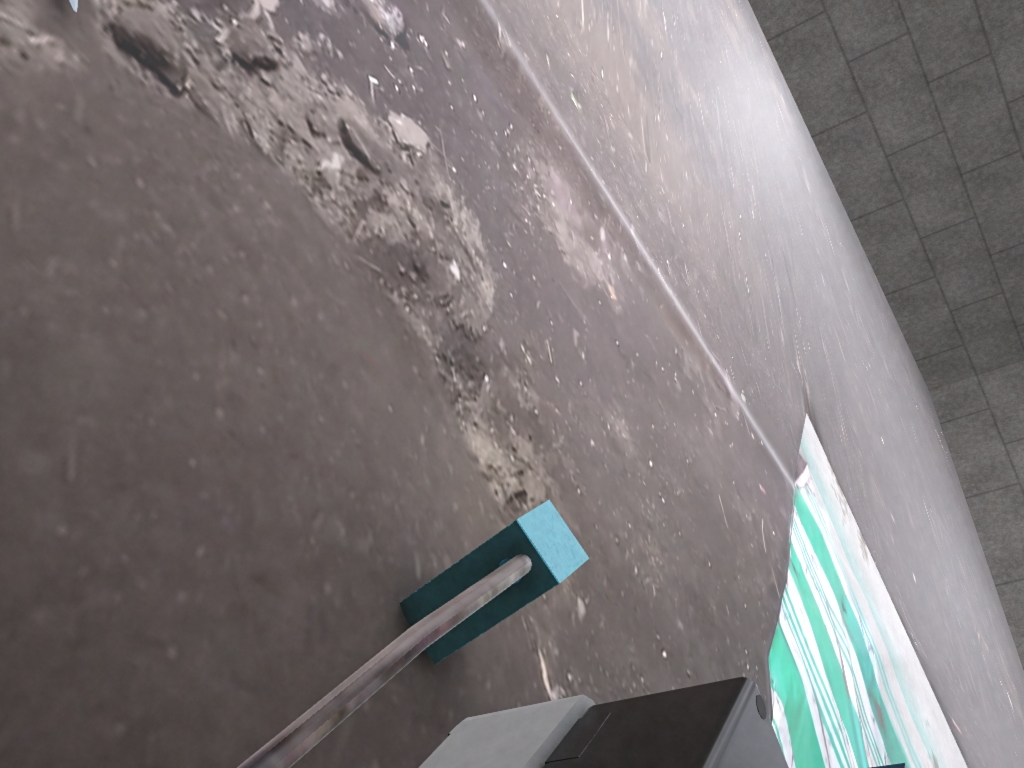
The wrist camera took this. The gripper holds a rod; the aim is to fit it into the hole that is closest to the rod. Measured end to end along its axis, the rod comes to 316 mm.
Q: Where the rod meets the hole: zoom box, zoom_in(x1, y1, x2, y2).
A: zoom_in(480, 510, 580, 610)
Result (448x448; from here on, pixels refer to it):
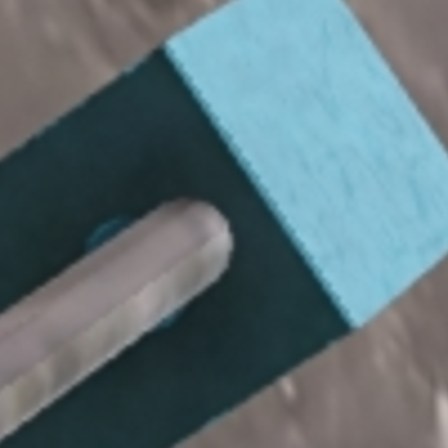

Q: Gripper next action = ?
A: Move the rod 6.0 mm to the left and 4.4 mm toward the bottom of the picture. Then push it straight in.
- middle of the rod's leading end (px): [200, 233]
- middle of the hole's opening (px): [136, 274]
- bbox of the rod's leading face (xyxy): [163, 194, 237, 273]
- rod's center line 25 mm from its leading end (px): [73, 330]
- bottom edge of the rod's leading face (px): [200, 273]
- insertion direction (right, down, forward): [0.41, -0.12, 0.90]
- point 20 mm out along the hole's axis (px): [32, 349]
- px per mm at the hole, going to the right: 10.9
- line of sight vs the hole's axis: 30°

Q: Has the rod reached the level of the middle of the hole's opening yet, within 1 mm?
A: yes
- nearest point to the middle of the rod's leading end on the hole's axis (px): [135, 274]
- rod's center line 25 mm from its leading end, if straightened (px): [73, 326]
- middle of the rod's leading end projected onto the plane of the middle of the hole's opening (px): [200, 233]
